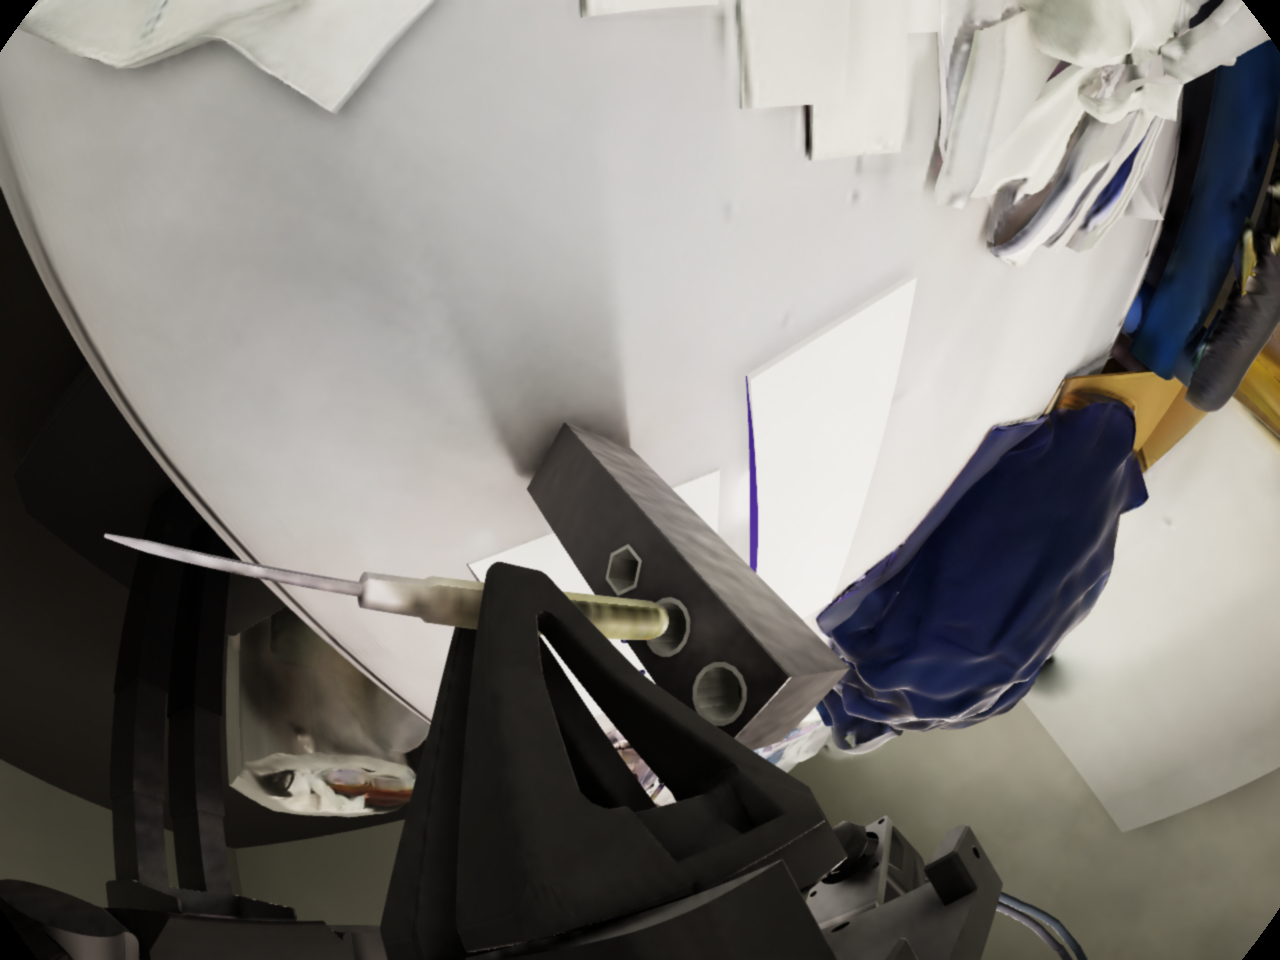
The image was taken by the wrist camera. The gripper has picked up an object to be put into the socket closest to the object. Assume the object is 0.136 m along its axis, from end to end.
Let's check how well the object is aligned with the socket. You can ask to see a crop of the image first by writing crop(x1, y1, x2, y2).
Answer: crop(530, 530, 730, 730)
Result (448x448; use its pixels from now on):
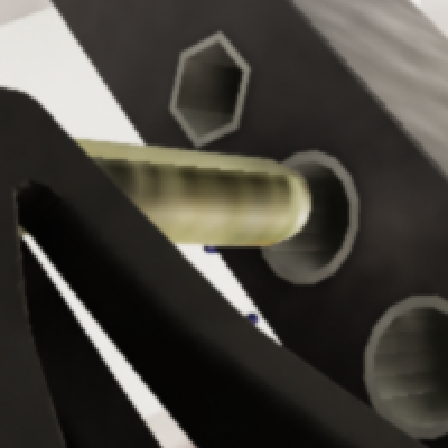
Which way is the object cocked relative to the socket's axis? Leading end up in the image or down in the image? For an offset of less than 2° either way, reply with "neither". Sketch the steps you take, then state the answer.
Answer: Leading end at [290, 204]
20 mm back along its center line: [181, 197]
If it were straight, that would be at [175, 195]
The difference has a component of 1.4 px down in the image
At about 8.45 px/mm, that's 1.4 / 8.45 = 0.2 mm
Its back end leans asin(0.2 / 20) = 1° that way, so its leading end points up in the image
So: neither
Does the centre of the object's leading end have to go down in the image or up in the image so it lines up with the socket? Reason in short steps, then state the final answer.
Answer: Leading end at [290, 204], socket at [305, 217]
Gap along the axis ≈ 5.7 mm
Pushed straight in, it lands at [318, 206]
Its miss has a component of 11.8 px up in the image
Scale that way ≈ 7.43 px/mm
Offset = 11.8 / 7.43 = 1.6 mm
So: Down
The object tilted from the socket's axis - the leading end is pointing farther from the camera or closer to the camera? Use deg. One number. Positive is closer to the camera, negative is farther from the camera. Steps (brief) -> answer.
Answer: If it were straight, the object would be seen about 42° from end-on
It's seen about 39° from end-on
Its back end leans 42 - 39 = 3° closer to the camera, so its leading end points farther from the camera
So: -3
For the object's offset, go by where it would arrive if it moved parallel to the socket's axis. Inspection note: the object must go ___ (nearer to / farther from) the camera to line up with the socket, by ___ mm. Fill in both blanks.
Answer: Farther from, 2.2 mm
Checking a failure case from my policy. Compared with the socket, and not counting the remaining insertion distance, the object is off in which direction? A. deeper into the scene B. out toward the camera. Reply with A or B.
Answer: B
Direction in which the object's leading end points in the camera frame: [0.66, 0.24, 0.71]
